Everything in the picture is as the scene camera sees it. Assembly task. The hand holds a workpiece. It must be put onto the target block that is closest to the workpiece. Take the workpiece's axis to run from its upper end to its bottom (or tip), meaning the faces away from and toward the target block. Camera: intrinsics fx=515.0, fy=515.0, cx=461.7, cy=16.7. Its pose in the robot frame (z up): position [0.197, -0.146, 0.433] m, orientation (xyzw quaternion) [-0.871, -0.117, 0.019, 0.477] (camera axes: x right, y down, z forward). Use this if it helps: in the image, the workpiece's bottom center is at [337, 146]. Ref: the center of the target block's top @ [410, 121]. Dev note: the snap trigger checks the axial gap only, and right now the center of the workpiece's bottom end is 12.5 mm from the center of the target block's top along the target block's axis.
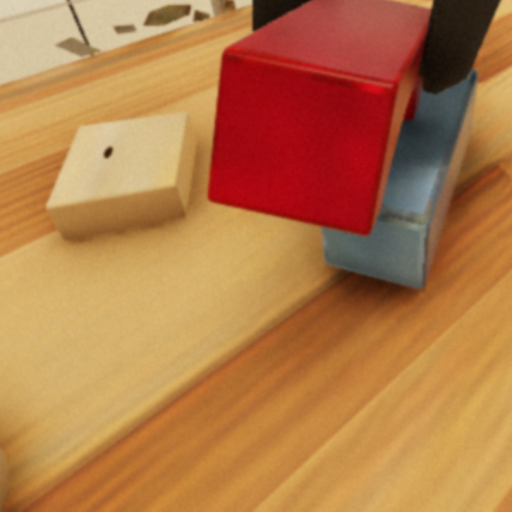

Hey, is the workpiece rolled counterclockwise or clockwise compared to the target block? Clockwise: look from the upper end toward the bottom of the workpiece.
Counterclockwise
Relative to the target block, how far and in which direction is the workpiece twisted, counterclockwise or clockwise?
It's twisted 7° counterclockwise.
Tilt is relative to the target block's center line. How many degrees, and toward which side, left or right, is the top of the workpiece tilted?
10 degrees, right
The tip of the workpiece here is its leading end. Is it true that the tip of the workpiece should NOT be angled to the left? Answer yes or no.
yes
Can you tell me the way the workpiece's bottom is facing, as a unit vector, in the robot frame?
[-0.05, -0.35, -0.94]
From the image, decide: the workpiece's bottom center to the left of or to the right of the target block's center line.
Left
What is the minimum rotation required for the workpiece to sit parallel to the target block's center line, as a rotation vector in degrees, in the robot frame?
[20, -3, 0]
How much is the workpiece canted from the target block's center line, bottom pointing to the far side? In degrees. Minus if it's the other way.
-18
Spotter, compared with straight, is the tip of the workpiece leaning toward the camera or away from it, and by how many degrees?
Toward the camera, 18°
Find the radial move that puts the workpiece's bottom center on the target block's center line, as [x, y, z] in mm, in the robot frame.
[10.0, 24.5, 0.0]
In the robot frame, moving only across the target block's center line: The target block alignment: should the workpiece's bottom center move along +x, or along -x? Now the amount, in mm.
+x, 10.0 mm
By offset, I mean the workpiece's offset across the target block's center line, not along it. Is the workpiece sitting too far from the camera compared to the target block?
No
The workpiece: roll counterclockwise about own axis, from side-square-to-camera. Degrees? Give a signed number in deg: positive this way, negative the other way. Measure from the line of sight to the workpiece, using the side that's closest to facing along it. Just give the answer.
-12
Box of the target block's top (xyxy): [315, 51, 479, 224]
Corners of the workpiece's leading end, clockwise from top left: [318, 86], [418, 108], [368, 243], [204, 207]
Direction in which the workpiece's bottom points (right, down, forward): [-0.20, 0.95, 0.23]
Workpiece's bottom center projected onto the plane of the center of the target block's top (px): [340, 181]
